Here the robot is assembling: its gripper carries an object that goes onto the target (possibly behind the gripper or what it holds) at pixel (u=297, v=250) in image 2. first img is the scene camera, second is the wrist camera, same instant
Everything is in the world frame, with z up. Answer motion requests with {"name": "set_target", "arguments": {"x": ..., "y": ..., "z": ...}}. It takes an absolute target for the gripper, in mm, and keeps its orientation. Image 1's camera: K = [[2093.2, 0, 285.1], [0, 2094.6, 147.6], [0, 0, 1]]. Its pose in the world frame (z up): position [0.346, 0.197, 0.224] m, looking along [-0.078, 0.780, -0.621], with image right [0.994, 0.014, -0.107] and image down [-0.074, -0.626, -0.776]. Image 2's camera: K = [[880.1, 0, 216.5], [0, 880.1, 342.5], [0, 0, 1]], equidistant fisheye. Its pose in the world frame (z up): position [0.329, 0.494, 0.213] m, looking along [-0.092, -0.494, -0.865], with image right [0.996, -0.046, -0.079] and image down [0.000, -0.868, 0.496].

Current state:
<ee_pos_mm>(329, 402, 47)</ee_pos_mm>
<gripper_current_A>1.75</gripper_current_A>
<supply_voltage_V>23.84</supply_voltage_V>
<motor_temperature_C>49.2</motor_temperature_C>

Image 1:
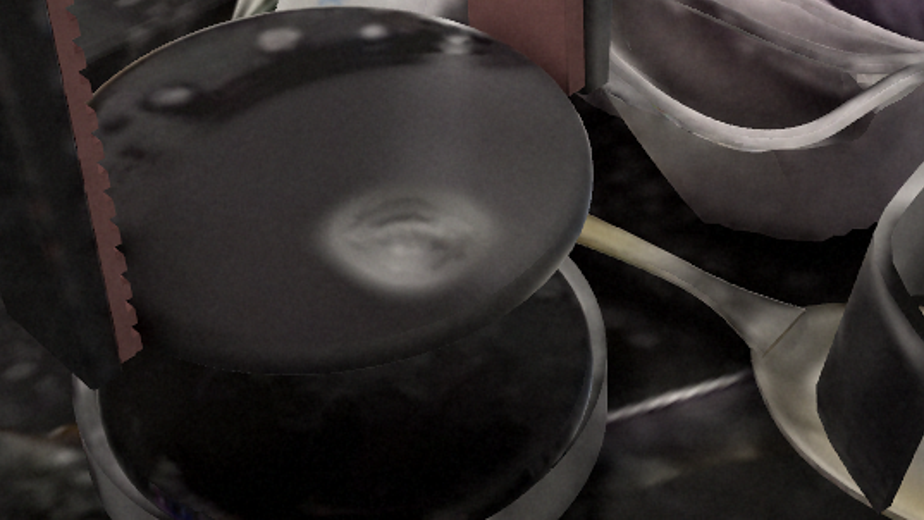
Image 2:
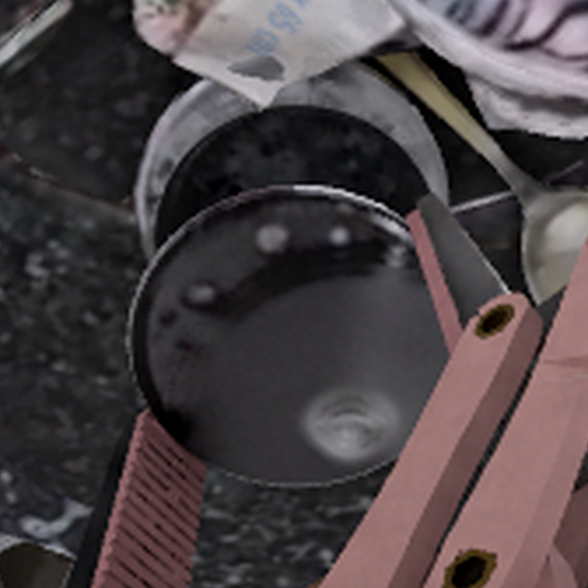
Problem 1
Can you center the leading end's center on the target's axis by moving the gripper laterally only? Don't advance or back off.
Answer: {"name": "set_target", "arguments": {"x": 329, "y": 408, "z": 47}}

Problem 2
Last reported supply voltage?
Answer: 23.84 V

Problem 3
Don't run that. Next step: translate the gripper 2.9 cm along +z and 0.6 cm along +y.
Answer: {"name": "set_target", "arguments": {"x": 329, "y": 408, "z": 76}}
